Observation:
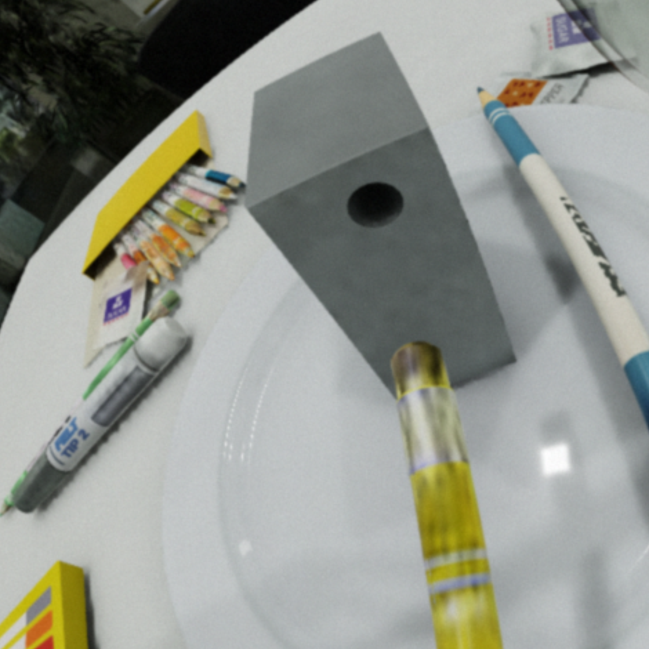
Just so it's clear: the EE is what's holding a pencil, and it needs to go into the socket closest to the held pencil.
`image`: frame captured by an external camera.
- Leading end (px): (415, 352)
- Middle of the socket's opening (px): (375, 205)
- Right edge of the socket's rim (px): (403, 199)
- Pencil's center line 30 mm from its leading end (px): (459, 583)
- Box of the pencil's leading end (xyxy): [389, 337, 440, 365]
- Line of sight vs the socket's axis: 37°
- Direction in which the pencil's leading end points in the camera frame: [-0.10, -0.88, 0.47]
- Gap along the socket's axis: 25.4 mm
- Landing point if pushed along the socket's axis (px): (387, 229)
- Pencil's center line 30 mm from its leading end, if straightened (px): (457, 579)
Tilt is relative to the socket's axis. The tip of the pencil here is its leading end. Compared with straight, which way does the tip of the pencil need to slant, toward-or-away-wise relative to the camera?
Away from the camera
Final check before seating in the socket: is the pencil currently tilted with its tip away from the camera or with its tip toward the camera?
It is tilted with its tip 7° toward the camera.
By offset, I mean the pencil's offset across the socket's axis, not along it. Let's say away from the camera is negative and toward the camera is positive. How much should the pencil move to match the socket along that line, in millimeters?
+5.4 mm
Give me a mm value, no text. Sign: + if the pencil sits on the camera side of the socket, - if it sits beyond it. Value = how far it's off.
-5.4
